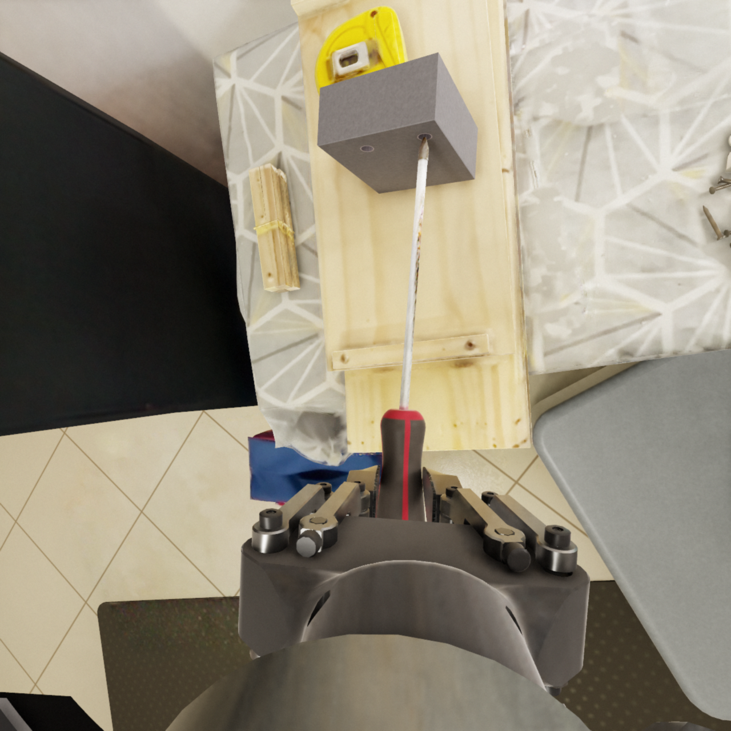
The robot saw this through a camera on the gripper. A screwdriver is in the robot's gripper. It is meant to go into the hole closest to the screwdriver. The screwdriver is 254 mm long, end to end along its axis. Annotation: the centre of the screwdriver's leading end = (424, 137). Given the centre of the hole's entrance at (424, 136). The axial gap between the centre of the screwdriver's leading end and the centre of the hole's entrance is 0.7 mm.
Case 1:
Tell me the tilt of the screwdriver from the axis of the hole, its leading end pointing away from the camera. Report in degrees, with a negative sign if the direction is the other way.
2.9
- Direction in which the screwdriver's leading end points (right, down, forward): [0.05, -1.00, 0.03]
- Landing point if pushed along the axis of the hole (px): (424, 136)
